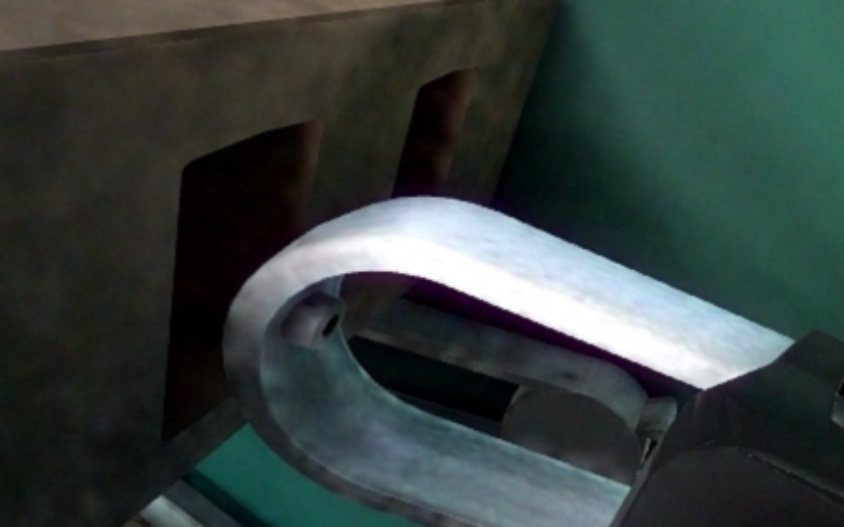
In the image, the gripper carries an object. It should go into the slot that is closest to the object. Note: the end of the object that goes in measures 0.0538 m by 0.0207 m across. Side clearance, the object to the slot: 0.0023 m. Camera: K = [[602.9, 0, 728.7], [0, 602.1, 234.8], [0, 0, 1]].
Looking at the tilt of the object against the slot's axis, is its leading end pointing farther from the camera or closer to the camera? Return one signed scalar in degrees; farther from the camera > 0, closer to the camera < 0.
-4
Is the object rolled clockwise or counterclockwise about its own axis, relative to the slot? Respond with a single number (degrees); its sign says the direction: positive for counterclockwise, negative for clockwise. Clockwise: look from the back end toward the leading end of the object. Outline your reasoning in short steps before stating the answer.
Across its leading end, its midline runs from (251, 333) to (272, 249)
Matched to the slot, that would run from (255, 330) to (268, 252)
So it's rolled about 6° clockwise
So: -6
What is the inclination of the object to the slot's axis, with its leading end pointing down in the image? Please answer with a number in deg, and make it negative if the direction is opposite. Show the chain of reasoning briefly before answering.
Leading end at (262, 292)
50 mm back along its center line: (551, 403)
If it were straight, that would be at (541, 422)
The difference has a component of 21.8 px up in the image
At about 6.15 px/mm, that's 21.8 / 6.15 = 3.5 mm
Its back end leans asin(3.5 / 50) = 4° that way, so its leading end points down in the image
So: 4
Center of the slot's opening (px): (242, 282)
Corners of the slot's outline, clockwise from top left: (182, 157), (326, 111), (279, 360), (159, 451)
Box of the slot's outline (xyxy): [159, 111, 326, 451]
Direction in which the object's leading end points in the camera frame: [-0.89, -0.41, -0.18]
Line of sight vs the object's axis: 68 degrees
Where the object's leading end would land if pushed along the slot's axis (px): (236, 280)
